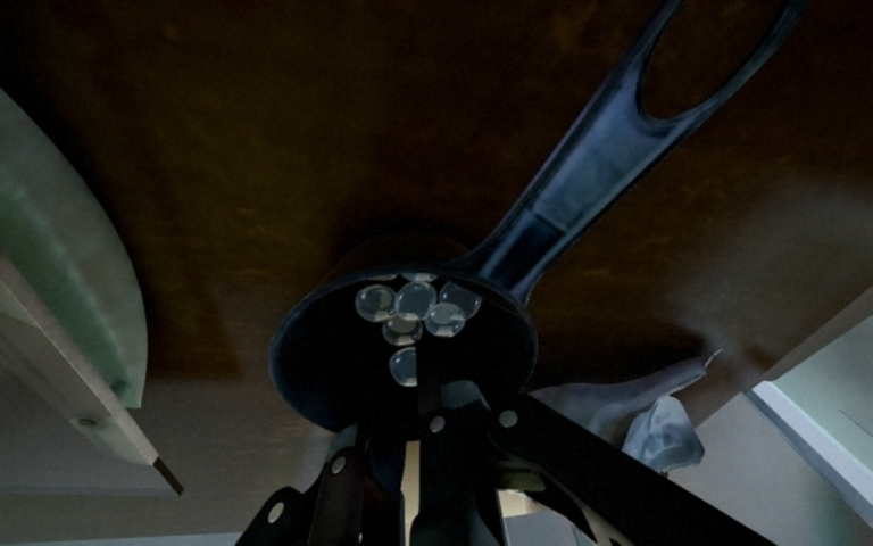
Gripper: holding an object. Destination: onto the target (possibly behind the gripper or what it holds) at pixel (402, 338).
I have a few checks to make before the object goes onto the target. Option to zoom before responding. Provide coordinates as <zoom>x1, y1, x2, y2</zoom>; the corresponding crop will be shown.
<zoom>360, 260, 480, 380</zoom>
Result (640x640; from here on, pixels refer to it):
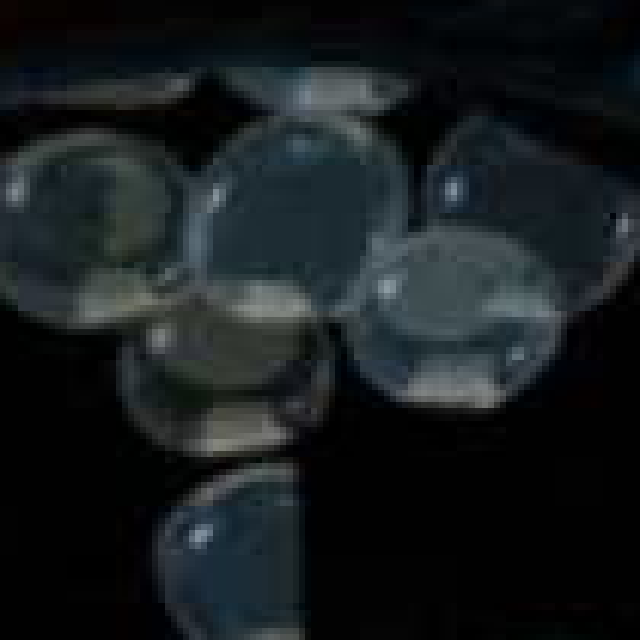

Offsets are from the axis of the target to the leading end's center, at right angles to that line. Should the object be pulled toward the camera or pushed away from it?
pulled

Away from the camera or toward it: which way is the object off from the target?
away

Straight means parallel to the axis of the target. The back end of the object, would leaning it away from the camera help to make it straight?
Yes

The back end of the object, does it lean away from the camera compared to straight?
No
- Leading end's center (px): (276, 538)
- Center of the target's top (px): (225, 418)
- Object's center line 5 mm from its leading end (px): (277, 584)
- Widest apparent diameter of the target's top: 136 px
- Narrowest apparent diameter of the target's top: 92 px
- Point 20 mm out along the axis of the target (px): (219, 624)
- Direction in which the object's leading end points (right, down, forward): [-0.08, -0.43, 0.90]
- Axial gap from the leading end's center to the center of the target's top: 10.6 mm
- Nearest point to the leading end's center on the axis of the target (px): (222, 521)
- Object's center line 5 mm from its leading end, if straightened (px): (276, 591)
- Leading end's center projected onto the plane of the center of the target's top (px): (276, 436)
